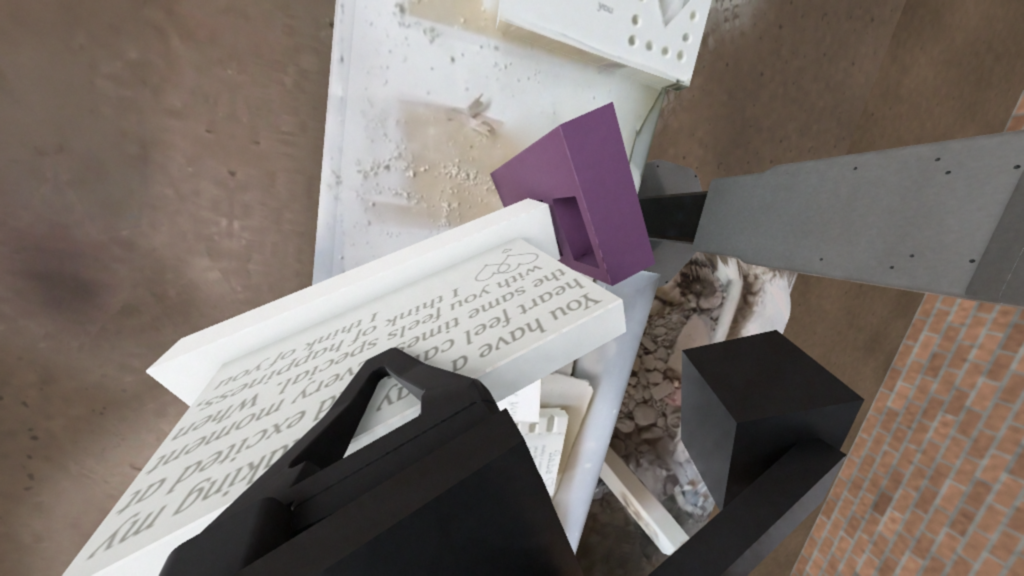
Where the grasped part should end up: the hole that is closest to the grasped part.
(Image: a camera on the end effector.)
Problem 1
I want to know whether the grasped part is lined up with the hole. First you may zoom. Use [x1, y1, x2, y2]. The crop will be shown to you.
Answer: [350, 90, 620, 360]
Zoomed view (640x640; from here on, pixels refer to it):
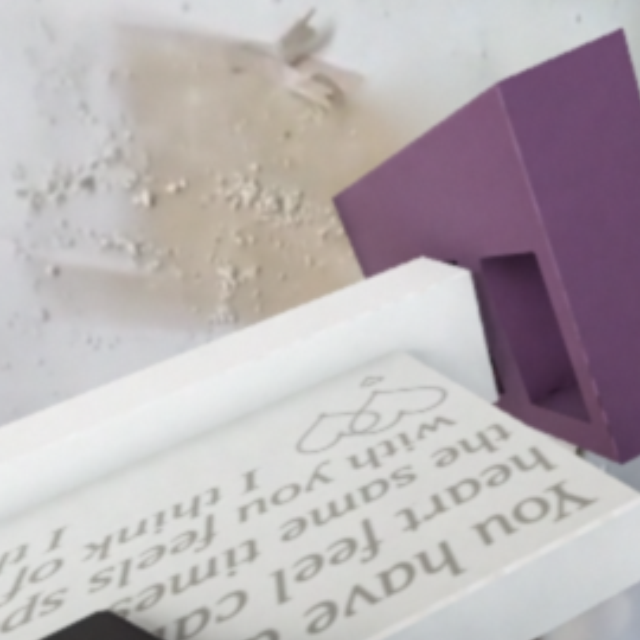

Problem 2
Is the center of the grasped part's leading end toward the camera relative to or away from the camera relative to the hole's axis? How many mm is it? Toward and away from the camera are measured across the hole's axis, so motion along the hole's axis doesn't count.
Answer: Unclear from this view: somewhere between 23 mm toward and 10 mm toward. A closer look or another angle would help.

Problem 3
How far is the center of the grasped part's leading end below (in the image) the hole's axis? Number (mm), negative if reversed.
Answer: 0

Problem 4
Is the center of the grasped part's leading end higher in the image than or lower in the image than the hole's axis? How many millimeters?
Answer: 0 mm

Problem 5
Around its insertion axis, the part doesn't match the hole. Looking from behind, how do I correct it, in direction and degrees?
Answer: Counter-clockwise by 11°

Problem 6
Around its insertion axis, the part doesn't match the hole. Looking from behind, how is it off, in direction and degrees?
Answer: Clockwise by 11°

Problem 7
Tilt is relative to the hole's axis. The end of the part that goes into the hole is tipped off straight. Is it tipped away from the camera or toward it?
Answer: away

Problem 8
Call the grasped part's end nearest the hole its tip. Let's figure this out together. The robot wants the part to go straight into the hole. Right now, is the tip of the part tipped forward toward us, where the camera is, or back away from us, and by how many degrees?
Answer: Back away from us, 5 degrees.

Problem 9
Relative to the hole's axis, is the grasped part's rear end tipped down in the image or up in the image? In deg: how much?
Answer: Up, 2 deg

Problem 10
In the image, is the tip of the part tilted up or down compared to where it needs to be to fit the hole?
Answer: down

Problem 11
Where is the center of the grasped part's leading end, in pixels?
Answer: [461, 327]

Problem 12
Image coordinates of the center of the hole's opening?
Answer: [462, 327]

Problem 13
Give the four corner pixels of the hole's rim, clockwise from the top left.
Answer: [421, 264], [456, 260], [506, 395], [467, 382]

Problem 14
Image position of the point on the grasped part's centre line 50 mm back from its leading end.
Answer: [330, 383]

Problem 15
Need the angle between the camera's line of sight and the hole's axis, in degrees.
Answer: 73 deg

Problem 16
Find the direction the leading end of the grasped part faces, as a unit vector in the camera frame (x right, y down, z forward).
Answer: [0.89, -0.42, 0.21]

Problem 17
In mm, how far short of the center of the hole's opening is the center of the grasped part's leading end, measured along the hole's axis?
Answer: 6 mm

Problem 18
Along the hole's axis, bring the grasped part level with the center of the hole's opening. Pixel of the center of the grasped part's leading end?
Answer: [475, 320]
